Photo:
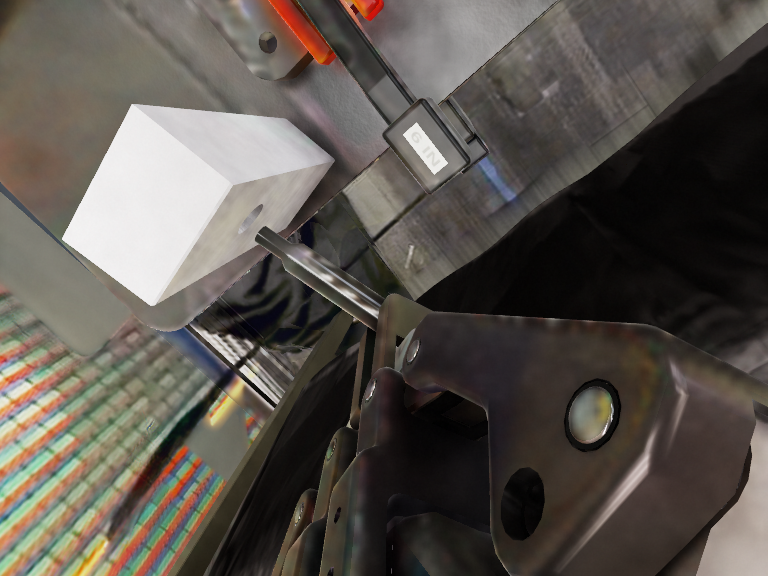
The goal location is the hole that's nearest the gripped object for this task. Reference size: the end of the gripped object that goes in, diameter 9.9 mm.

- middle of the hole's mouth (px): (250, 218)
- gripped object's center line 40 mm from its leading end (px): (365, 305)
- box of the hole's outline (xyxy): [238, 203, 263, 233]
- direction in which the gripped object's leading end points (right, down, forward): [-0.83, -0.56, 0.06]
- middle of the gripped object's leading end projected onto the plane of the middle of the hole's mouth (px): (249, 224)
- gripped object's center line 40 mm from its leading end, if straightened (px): (359, 312)
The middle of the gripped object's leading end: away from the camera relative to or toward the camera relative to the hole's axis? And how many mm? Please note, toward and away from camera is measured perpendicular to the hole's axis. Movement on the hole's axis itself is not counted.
away, 3.8 mm
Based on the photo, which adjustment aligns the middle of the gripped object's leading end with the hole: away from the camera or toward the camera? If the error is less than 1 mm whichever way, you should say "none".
toward
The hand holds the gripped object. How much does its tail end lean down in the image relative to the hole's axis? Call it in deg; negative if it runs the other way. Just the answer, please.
-4
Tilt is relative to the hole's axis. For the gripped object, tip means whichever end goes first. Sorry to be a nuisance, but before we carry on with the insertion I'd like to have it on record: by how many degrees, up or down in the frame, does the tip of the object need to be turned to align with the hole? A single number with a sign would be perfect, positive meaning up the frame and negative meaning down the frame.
+4°
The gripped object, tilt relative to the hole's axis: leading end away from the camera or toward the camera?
away
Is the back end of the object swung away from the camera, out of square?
No
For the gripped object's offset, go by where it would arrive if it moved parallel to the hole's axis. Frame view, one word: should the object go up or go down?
up
